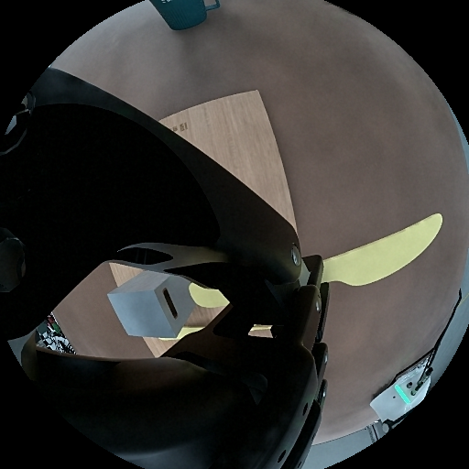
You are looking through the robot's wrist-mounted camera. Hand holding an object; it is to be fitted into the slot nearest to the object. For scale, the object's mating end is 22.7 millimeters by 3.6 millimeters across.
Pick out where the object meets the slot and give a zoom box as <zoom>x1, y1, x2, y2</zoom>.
<zoom>140, 230, 250, 340</zoom>
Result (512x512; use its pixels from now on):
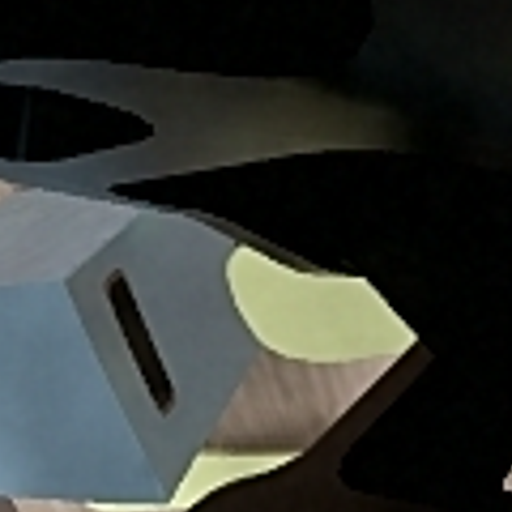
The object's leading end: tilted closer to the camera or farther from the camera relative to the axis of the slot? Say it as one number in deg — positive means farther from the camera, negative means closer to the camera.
16
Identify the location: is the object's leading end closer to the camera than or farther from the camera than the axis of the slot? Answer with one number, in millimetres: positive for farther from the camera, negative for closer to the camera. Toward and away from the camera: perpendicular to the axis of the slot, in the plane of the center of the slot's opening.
-8
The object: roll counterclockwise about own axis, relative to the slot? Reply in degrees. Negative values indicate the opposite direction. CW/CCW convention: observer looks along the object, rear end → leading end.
1
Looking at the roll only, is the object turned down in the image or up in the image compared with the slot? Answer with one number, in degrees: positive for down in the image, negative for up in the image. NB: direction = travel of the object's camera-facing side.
1
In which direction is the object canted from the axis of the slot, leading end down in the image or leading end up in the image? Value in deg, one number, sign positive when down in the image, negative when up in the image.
-1
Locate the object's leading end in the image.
(241, 305)
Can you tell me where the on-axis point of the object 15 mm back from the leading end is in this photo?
(316, 296)
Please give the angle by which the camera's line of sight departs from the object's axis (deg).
48
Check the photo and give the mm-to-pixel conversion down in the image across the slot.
5.5
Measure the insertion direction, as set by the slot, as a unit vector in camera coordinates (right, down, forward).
[-0.96, 0.23, 0.15]
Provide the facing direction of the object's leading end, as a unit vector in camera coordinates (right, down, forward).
[-0.87, 0.29, 0.40]
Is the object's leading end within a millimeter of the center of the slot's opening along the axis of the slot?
No
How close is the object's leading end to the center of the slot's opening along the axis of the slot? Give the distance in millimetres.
26 mm
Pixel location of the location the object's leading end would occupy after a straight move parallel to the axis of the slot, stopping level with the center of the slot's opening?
(111, 320)
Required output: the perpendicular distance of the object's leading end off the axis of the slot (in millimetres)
10
